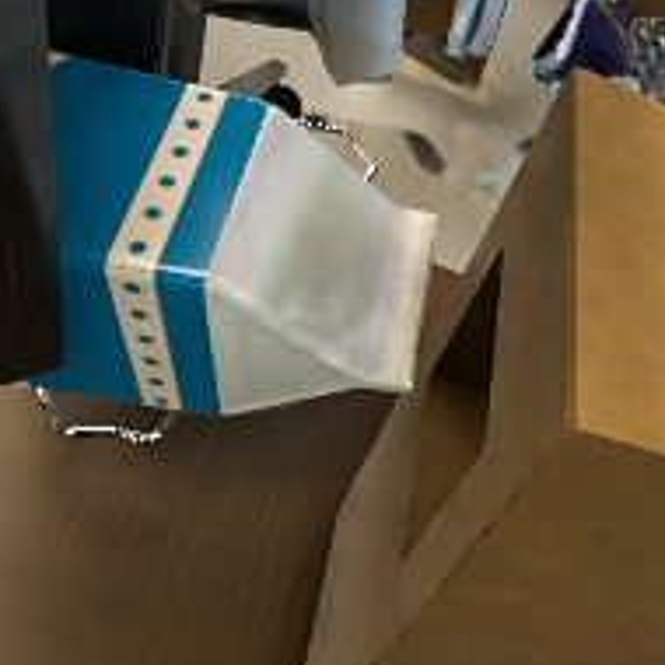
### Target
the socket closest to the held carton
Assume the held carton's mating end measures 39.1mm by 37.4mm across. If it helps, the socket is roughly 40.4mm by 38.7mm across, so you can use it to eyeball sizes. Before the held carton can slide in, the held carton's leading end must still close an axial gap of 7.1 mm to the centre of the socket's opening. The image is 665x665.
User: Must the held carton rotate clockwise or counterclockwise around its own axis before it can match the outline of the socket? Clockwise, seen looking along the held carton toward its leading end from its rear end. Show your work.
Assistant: Across its leading end, its midline runs from (413, 390) to (439, 220)
Matched to the socket, that would run from (415, 383) to (437, 228)
So it's rolled about 7° clockwise
Answer: Counterclockwise
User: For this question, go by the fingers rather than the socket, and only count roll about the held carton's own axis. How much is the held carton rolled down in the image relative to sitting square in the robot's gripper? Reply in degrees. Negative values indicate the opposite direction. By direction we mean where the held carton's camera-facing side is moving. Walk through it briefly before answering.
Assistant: Across its leading end, its midline runs from (413, 390) to (439, 220)
Square in the fingers, that would run from (415, 382) to (436, 229)
So it's rolled about 7° down in the image
Answer: 7
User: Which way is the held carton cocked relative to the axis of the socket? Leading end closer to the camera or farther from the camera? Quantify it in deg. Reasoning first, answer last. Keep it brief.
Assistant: If it were straight, the held carton would be seen about 82° from end-on
It's seen about 88° from end-on
Its rear end leans 88 - 82 = 6° farther from the camera, so its leading end points closer to the camera
Answer: 6° closer
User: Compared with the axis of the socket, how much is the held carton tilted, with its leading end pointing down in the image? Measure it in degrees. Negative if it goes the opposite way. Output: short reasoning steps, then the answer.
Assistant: Leading end at (427, 298)
50 mm back along its center line: (121, 240)
If it were straight, that would be at (122, 199)
The difference has a component of 38.4 px down in the image
At about 6.29 px/mm, that's 38.4 / 6.29 = 6.1 mm
Its rear end leans asin(6.1 / 50) = 7° that way, so its leading end points up in the image
Answer: -7
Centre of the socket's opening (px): (451, 405)
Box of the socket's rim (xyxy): [398, 239, 504, 570]
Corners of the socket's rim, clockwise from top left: (504, 239), (486, 446), (398, 570), (428, 377)
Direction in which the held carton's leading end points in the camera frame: [0.97, 0.18, 0.18]
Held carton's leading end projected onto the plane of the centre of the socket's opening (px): (465, 311)
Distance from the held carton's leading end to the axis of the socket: 19.8 mm
